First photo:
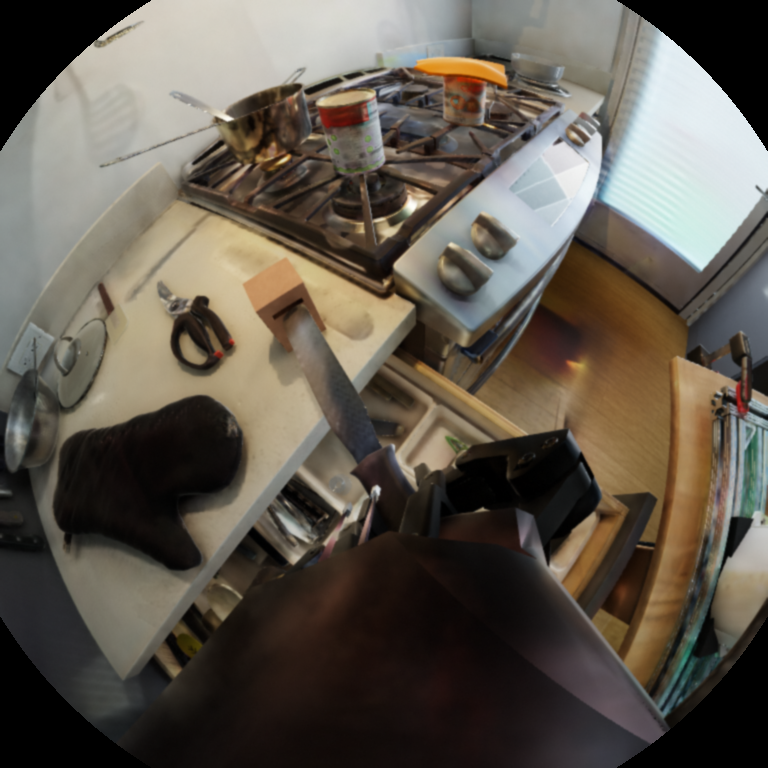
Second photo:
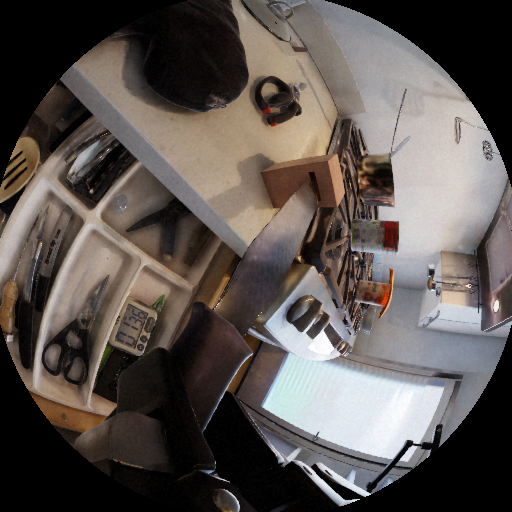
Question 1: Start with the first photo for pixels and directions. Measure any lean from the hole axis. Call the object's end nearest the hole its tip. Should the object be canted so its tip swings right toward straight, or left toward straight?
Left
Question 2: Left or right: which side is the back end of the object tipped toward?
Left
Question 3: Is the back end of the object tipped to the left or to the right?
left
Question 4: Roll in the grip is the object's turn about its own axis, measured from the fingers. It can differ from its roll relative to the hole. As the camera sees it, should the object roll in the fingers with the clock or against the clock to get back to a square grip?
with the clock
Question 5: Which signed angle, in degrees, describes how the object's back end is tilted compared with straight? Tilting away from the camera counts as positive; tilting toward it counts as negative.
-10.1°
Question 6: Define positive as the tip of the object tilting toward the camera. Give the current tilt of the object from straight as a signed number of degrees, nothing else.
-10.1
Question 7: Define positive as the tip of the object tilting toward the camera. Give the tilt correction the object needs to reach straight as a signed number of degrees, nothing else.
10.1
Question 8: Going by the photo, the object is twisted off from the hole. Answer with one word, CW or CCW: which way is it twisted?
CCW
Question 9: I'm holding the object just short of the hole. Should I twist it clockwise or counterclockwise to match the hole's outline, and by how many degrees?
Clockwise, 13.4 degrees.
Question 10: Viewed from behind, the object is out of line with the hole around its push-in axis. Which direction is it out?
Counterclockwise
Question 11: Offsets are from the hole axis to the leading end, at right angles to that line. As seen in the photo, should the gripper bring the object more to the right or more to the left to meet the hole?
It should bring it more to the left.
